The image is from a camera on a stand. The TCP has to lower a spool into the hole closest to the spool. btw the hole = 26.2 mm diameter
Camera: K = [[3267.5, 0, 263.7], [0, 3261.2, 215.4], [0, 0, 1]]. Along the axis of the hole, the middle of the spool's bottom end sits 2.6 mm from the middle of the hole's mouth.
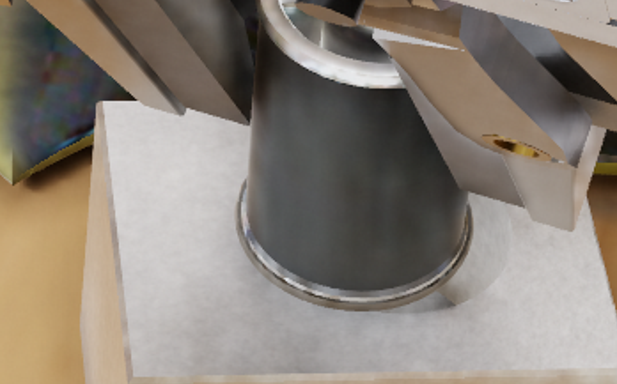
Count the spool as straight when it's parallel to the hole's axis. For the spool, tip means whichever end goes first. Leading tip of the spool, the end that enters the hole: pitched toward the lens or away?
Away
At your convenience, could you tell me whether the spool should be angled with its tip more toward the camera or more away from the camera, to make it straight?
Toward
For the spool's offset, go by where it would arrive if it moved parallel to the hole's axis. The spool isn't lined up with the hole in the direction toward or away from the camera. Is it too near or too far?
Too near
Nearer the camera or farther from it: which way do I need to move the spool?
Farther from it.
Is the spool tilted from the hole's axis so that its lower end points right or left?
right
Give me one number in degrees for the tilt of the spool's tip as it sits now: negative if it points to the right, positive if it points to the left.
-2°
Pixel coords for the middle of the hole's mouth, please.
(390, 224)
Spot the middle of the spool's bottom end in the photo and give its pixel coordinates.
(353, 221)
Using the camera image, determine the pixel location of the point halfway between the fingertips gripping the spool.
(385, 57)
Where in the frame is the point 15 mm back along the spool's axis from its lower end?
(364, 122)
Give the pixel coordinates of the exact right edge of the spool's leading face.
(472, 238)
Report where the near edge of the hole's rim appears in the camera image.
(376, 311)
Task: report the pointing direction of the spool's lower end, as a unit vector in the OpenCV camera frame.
[-0.05, 0.68, 0.74]
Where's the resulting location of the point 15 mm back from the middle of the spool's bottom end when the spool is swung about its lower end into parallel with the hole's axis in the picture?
(370, 117)
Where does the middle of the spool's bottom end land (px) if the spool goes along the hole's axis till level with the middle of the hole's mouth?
(351, 239)
